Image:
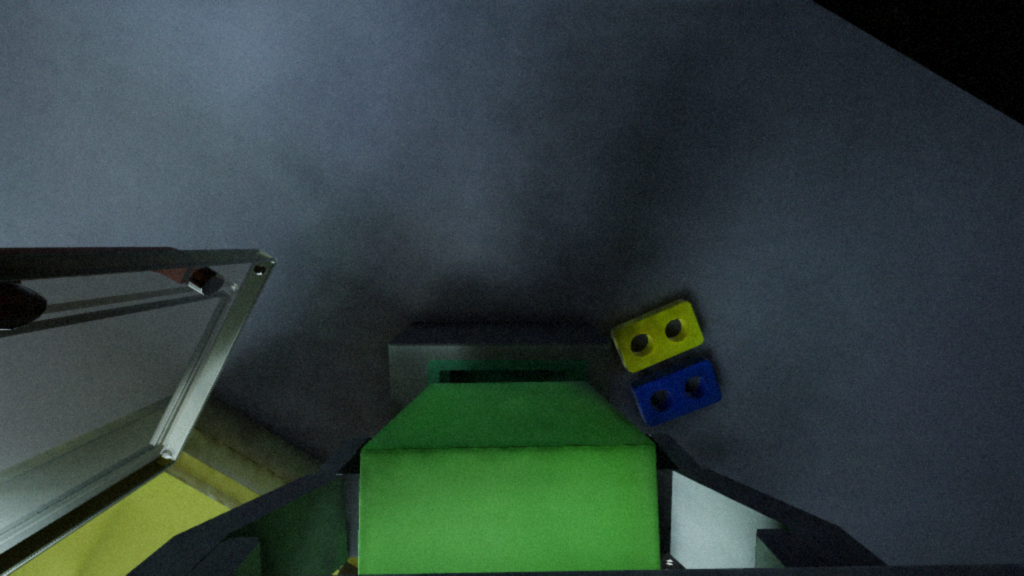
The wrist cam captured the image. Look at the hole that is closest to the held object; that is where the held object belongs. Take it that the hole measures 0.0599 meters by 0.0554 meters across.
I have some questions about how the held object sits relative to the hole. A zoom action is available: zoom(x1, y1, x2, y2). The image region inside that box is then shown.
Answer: zoom(340, 256, 660, 576)
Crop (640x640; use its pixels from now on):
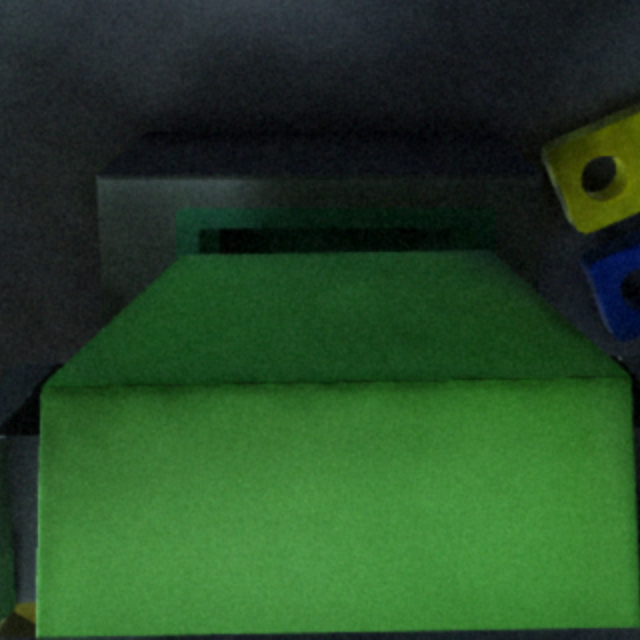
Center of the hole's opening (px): [336, 348]
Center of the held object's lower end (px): [337, 400]
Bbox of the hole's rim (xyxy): [198, 227, 474, 463]
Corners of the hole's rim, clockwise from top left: [198, 228], [474, 227], [467, 460], [204, 463]
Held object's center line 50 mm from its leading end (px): [340, 589]
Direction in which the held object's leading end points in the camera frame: [-0.01, 0.07, 1.00]
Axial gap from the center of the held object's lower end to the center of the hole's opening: 24 mm
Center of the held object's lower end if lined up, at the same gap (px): [337, 419]
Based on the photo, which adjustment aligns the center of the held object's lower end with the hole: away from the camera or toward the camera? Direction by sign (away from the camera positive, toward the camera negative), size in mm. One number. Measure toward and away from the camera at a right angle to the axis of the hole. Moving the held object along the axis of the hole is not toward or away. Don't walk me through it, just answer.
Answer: 4
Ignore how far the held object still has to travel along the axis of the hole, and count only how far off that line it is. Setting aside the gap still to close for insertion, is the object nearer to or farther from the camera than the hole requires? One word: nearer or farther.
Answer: nearer
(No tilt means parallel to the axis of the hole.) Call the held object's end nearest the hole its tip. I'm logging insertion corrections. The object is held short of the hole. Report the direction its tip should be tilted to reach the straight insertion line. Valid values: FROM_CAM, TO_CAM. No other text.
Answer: TO_CAM
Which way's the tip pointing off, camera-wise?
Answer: Away from the camera.
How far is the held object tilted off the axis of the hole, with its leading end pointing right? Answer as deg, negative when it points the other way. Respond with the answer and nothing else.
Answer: 0
